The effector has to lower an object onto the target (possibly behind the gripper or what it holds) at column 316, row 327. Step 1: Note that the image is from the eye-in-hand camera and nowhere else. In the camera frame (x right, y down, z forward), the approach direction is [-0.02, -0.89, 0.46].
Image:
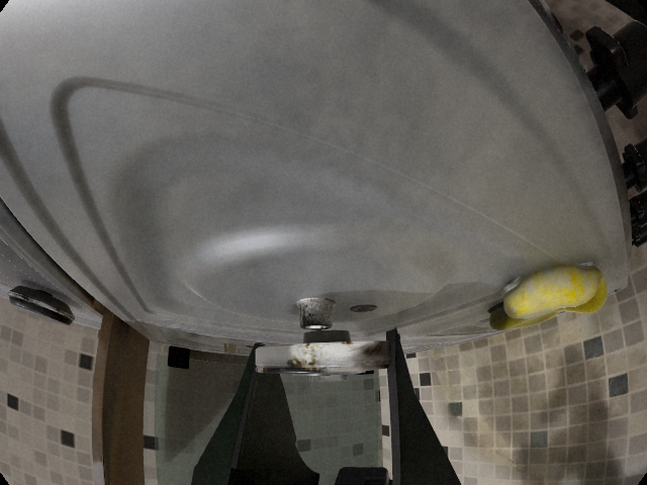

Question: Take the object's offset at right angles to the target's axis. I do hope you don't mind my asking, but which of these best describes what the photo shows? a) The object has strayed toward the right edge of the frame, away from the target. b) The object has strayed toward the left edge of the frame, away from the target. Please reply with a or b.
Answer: a
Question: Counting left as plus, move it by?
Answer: 5 mm
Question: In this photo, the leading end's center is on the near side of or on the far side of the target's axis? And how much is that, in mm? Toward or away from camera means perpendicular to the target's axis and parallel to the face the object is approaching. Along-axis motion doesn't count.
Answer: Can't tell exactly from this view: somewhere between 5 mm to the near side and 8 mm to the far side. A closer look or another angle would help.
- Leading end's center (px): [326, 333]
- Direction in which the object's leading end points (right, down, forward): [-0.04, -0.89, 0.45]
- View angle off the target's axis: 80.7 degrees
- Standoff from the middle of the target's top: 2 mm
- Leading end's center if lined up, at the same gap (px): [316, 332]
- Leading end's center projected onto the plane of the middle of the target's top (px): [326, 328]
